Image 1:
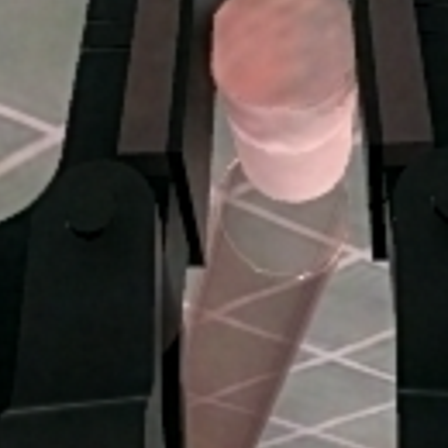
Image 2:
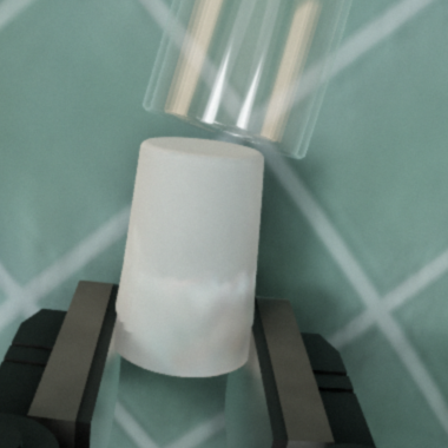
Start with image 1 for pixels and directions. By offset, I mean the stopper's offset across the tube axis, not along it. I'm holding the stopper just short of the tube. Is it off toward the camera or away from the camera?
It's off away from the camera.
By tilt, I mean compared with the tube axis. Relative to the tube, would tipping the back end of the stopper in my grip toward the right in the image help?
Yes
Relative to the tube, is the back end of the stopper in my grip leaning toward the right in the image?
No
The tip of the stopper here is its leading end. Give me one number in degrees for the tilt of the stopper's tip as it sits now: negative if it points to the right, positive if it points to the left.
-11.8°
